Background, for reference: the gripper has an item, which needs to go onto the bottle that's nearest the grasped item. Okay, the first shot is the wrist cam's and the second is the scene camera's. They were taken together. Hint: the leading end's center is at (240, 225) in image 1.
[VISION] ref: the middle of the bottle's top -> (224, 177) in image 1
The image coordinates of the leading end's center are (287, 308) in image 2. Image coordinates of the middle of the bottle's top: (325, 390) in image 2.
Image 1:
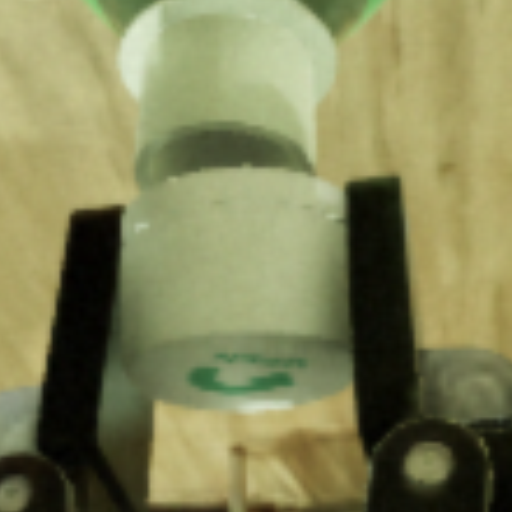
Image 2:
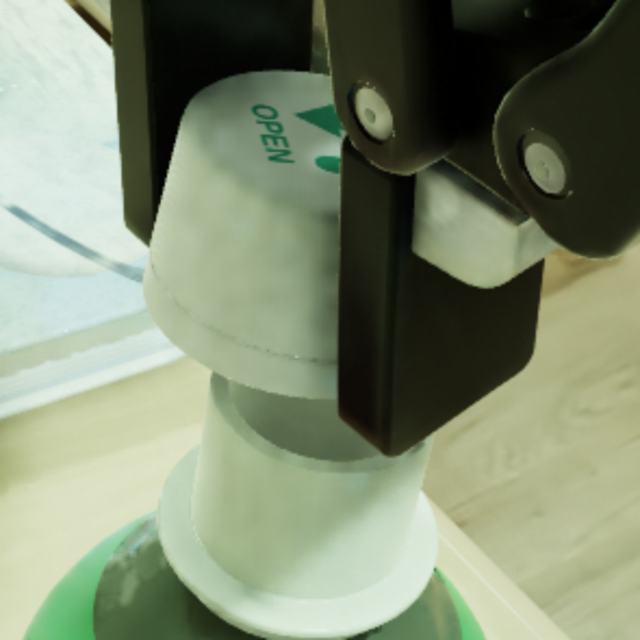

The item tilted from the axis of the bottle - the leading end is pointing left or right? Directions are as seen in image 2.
Left
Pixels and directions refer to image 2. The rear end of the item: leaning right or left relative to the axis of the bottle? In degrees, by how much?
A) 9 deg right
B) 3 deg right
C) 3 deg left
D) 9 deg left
B
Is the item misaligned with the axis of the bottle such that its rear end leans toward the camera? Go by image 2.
No
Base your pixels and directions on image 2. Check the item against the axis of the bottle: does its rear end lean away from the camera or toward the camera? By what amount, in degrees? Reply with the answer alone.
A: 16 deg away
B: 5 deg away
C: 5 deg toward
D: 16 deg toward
B
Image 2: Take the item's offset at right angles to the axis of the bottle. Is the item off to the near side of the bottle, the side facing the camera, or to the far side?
near
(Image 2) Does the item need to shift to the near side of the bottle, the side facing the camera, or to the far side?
far
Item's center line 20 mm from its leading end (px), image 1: (244, 371)
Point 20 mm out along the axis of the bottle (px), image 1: (220, 304)
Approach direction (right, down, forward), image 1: [0.03, -0.74, 0.67]
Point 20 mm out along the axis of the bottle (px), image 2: (355, 245)
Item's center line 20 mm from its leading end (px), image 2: (328, 145)
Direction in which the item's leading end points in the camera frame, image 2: [-0.22, 0.86, 0.47]
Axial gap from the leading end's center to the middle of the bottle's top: 11.2 mm
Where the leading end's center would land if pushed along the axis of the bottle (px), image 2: (272, 387)
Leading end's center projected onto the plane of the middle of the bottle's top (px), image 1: (241, 155)
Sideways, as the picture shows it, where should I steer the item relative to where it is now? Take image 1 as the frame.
Further left
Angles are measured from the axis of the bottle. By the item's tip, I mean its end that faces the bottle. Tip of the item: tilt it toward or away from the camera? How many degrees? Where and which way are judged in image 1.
Away, 6°
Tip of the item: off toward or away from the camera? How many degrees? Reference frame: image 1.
Toward, 6°
